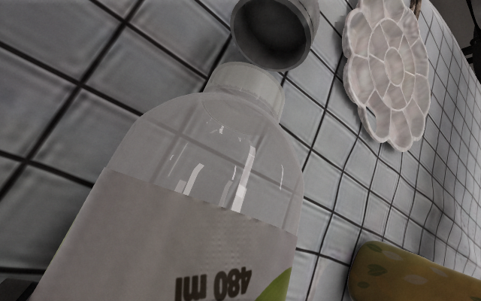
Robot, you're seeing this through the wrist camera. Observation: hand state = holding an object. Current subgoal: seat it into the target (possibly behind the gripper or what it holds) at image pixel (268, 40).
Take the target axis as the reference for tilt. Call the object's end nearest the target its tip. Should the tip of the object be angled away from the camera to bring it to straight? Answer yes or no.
no

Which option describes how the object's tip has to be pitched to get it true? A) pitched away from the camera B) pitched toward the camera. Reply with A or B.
B

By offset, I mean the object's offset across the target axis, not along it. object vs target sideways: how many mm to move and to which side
2.4 mm, left

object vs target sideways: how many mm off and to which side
2.4 mm, right

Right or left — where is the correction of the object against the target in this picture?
Left

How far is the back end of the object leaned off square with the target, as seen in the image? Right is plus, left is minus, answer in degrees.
4°

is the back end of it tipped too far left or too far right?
right

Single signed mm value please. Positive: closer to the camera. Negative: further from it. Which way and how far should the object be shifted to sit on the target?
1.4

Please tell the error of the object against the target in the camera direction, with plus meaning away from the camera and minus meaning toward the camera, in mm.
+1.4 mm

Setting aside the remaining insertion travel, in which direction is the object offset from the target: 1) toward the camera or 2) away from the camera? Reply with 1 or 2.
2
